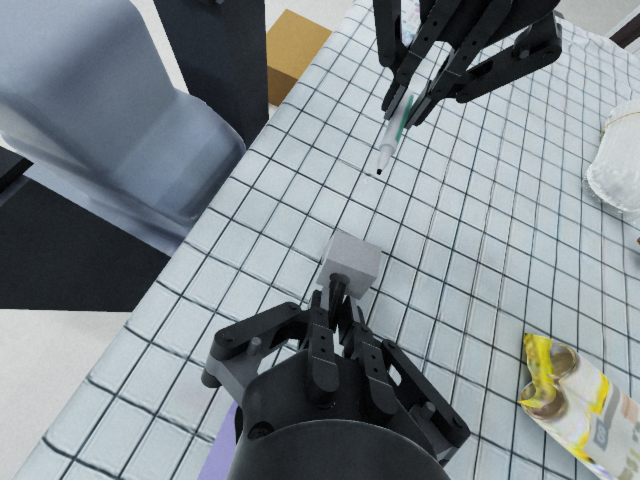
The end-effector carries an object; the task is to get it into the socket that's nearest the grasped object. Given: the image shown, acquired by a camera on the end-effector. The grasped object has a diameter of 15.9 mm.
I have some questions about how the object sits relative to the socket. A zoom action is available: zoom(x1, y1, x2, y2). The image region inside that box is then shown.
zoom(300, 250, 400, 350)
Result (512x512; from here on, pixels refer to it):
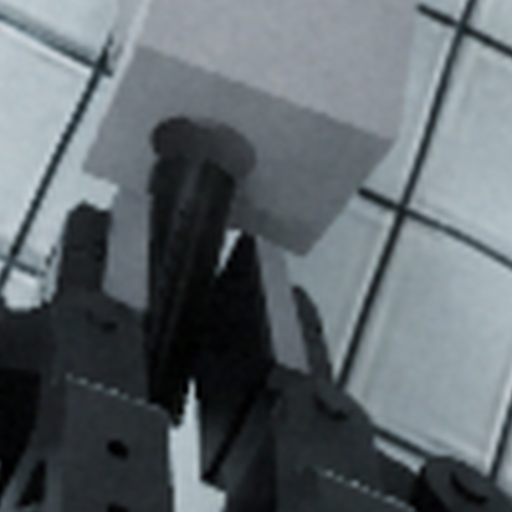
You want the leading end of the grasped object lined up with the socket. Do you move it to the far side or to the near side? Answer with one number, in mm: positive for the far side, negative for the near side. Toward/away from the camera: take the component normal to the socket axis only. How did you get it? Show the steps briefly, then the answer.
Leading end at [194, 178], socket at [203, 150]
Gap along the axis ≈ 1.9 mm
Pushed straight in, it lands at [196, 169]
Its miss has a component of 20.7 px to the far side
Scale that way ≈ 3.28 px/mm
Offset = 20.7 / 3.28 = 6.3 mm
=> -6.3
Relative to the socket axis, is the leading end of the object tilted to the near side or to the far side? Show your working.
Leading end at [194, 178]
30 mm back along its center line: [151, 340]
If it were straight, that would be at [152, 332]
The difference has a component of 9.1 px to the far side
At about 2.89 px/mm, that's 9.1 / 2.89 = 3.1 mm
Its back end leans asin(3.1 / 30) = 6° that way, so its leading end points to the near side
=> near side
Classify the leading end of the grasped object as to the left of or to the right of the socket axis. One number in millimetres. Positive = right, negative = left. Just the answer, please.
-0.2
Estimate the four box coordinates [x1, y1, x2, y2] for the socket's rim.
[150, 115, 256, 183]
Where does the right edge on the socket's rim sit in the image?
[255, 165]
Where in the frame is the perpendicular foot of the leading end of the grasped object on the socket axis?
[200, 159]
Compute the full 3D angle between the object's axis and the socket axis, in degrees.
6
